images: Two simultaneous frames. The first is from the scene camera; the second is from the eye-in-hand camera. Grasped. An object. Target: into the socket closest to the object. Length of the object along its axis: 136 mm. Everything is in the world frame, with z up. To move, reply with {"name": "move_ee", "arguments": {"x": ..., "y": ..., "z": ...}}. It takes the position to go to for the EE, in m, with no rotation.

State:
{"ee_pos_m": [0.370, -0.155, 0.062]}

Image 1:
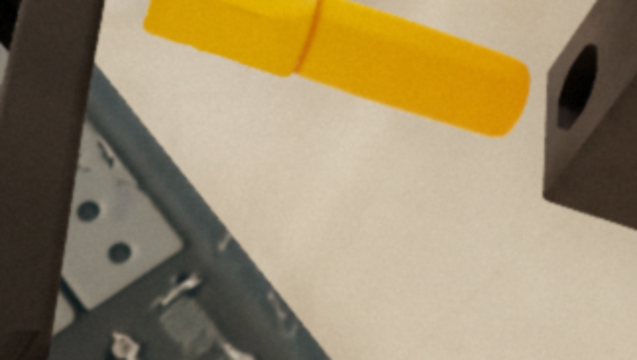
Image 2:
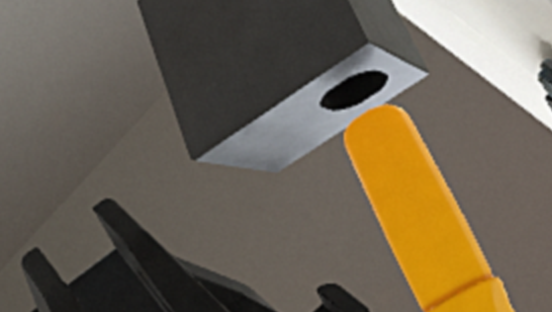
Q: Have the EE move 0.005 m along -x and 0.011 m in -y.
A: {"name": "move_ee", "arguments": {"x": 0.365, "y": -0.166, "z": 0.062}}
